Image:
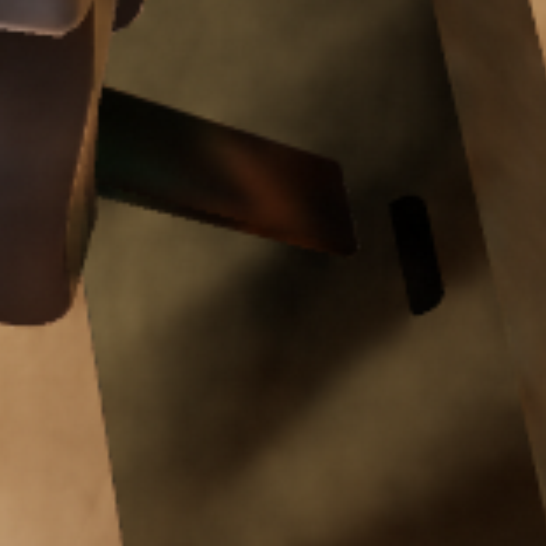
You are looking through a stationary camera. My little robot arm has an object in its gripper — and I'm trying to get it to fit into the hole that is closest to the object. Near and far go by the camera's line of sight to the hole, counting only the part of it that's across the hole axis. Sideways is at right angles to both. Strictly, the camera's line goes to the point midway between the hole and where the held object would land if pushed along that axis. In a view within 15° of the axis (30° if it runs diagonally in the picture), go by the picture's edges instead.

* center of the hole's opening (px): (416, 252)
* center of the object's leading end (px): (348, 209)
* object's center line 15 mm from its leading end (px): (208, 169)
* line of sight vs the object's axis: 43 deg
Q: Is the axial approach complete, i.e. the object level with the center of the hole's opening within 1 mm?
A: no
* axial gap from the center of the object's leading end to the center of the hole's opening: 7.8 mm
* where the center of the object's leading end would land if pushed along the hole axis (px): (404, 231)
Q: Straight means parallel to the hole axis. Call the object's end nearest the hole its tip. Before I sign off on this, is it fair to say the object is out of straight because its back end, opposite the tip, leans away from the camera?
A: Yes
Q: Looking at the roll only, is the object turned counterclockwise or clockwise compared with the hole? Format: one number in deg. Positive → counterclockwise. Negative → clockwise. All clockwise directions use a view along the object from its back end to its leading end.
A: 1
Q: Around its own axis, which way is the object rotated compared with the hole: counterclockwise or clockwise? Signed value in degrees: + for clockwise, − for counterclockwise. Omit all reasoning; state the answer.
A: -1
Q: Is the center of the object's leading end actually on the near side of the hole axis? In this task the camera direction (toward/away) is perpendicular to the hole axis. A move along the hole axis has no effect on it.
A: no
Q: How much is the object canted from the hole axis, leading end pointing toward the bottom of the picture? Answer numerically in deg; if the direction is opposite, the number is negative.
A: -4
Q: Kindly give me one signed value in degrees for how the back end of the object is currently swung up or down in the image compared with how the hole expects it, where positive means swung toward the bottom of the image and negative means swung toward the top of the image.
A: +4°
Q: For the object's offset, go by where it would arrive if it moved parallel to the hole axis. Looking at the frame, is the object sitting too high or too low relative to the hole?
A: Too high
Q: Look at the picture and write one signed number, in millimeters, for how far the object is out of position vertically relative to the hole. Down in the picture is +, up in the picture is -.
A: -1.2 mm
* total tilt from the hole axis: 6 deg
